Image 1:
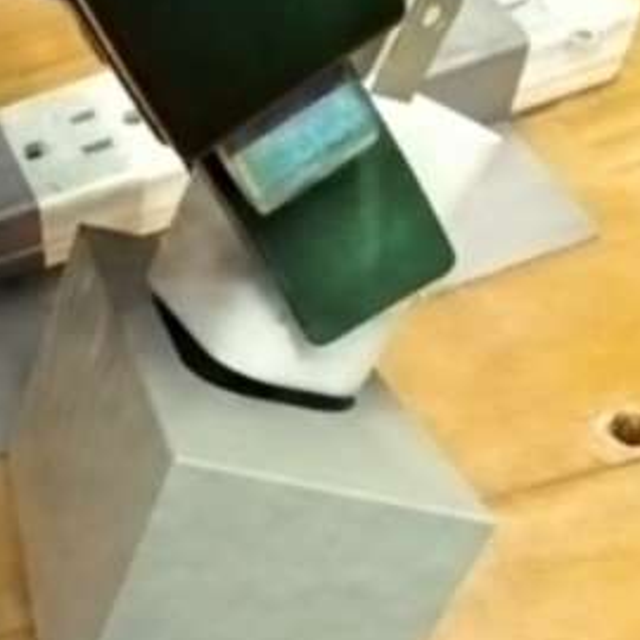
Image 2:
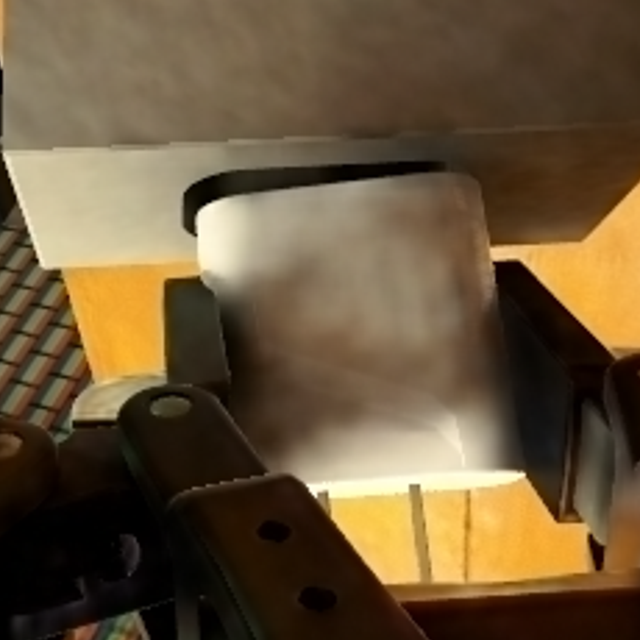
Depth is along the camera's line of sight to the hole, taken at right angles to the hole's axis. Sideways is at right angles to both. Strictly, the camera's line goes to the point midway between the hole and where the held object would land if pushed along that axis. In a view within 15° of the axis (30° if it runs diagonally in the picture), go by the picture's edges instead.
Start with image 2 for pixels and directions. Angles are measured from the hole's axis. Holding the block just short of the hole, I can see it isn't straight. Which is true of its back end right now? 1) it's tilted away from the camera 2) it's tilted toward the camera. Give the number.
1
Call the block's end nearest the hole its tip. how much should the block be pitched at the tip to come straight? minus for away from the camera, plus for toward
-4°
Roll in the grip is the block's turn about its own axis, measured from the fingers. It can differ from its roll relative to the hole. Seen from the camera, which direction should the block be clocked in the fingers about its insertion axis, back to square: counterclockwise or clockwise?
clockwise
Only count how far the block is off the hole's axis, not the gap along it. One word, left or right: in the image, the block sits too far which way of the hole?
right
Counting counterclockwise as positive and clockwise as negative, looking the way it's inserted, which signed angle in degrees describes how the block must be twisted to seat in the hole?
-10°
